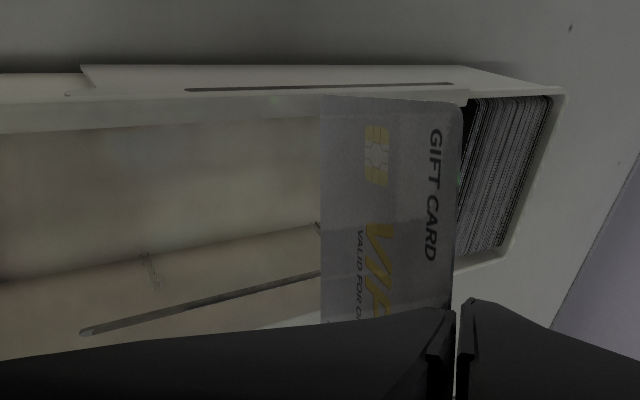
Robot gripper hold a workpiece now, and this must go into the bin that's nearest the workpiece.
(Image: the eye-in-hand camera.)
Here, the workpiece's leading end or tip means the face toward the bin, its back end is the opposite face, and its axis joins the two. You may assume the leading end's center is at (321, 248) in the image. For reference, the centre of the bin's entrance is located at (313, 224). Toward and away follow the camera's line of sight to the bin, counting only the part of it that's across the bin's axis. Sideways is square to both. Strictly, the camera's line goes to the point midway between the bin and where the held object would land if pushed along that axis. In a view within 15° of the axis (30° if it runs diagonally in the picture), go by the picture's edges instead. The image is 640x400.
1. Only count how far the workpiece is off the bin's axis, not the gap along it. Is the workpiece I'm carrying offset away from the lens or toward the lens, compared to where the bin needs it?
It's offset toward the lens.
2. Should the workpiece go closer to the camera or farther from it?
Farther
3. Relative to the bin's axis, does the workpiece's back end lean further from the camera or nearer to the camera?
nearer
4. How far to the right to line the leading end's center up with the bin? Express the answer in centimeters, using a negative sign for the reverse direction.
+0.34
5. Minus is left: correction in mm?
3.4 mm
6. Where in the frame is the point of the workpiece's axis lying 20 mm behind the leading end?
(356, 272)
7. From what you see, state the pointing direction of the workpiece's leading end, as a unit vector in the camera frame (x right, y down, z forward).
[-0.43, -0.22, 0.87]
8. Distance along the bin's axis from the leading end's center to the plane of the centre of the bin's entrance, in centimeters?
3.51 cm
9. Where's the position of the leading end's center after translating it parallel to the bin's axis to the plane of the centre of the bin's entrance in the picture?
(268, 192)
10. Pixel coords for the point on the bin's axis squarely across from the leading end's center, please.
(367, 279)
